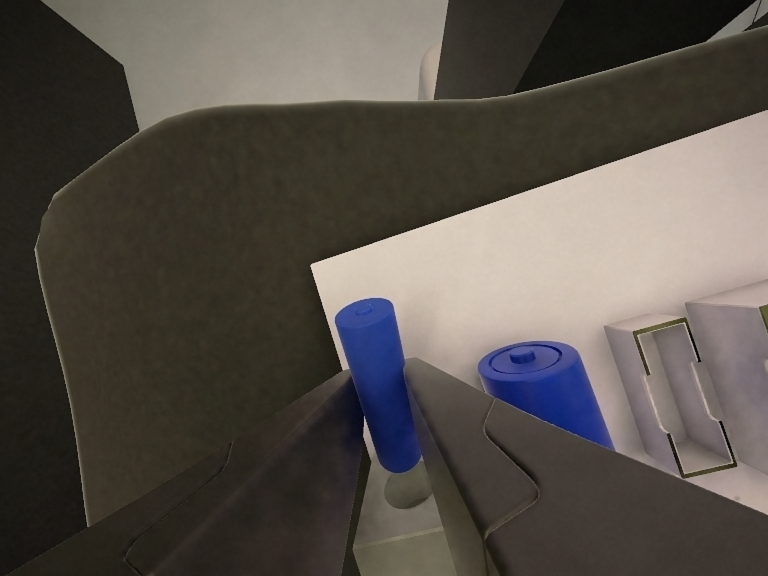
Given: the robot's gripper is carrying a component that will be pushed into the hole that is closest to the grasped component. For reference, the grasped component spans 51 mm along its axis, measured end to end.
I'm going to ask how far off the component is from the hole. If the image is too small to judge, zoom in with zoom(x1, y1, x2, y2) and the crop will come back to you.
zoom(290, 276, 590, 576)
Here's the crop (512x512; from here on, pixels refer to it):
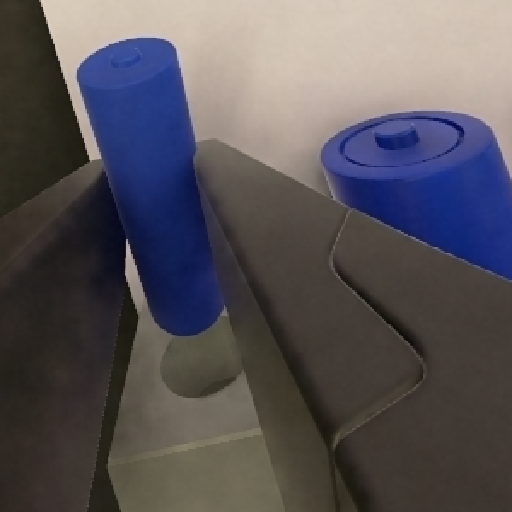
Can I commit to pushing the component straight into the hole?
No. Swing the component's back end 2° left and 23° farther from the camera, pivoting on its leading end. Then slide it straight in.
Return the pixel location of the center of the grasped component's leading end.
(187, 295)
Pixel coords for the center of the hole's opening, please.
(205, 352)
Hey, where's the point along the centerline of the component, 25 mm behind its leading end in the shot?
(160, 193)
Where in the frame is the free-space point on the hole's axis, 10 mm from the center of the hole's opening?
(187, 299)
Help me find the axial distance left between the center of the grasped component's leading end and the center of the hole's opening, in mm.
11
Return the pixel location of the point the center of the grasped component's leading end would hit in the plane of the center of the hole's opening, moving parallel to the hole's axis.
(205, 351)
